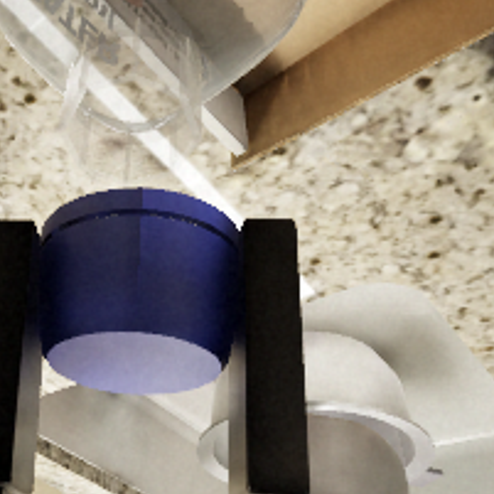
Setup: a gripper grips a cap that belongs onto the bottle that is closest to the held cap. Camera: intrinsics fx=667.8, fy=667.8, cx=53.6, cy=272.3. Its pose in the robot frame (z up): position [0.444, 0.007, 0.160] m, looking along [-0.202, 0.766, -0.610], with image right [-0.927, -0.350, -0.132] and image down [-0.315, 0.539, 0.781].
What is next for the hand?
Tilt the cap's rear end 10° nearer to the camera, pivoting on its leading end. Move the cap 3 mm to the left and 1 mm nearer to the camera. Then push it straight on.
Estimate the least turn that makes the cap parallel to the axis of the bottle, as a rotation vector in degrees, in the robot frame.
[9, 5, 0]
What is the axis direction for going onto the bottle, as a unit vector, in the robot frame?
[0.00, 0.00, -1.00]
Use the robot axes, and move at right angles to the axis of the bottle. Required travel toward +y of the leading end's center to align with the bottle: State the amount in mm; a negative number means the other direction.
0
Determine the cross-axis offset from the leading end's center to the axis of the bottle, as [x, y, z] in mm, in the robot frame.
[3.4, 0.1, 0.0]
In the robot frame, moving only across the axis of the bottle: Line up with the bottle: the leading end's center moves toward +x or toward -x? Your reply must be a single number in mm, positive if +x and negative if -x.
3
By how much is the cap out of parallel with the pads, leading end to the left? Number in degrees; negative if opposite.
-1
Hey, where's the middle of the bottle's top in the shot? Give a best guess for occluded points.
(128, 134)
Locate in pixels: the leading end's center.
(138, 240)
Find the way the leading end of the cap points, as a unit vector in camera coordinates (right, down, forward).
[0.10, -0.88, 0.47]
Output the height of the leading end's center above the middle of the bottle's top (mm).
24 mm
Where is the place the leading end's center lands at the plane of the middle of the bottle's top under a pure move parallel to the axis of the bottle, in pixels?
(145, 141)
